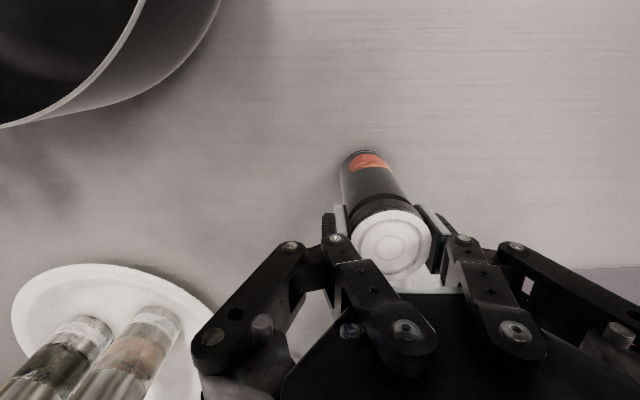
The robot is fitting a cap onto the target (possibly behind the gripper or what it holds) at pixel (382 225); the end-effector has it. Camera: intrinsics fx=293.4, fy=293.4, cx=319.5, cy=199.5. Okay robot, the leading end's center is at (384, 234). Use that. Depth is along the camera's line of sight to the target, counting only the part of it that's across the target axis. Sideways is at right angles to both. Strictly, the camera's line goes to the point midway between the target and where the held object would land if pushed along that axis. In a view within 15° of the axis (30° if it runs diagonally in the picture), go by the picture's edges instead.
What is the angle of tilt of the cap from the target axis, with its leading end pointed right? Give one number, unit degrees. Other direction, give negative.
-1
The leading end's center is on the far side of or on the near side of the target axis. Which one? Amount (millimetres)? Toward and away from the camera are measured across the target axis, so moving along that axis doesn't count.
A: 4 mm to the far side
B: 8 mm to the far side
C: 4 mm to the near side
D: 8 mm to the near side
C
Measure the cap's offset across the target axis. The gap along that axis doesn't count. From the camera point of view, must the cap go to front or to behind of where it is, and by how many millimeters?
To behind, 4 mm
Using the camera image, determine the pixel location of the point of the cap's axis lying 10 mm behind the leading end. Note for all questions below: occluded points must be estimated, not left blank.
(388, 245)
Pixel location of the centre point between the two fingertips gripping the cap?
(377, 218)
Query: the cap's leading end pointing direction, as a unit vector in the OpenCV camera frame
[0.00, -0.43, 0.91]
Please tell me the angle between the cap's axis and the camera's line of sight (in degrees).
34
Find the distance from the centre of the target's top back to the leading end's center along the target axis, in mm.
14
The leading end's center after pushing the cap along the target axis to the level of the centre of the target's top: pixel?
(379, 220)
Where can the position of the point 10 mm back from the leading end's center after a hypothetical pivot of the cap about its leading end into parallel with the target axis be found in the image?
(388, 245)
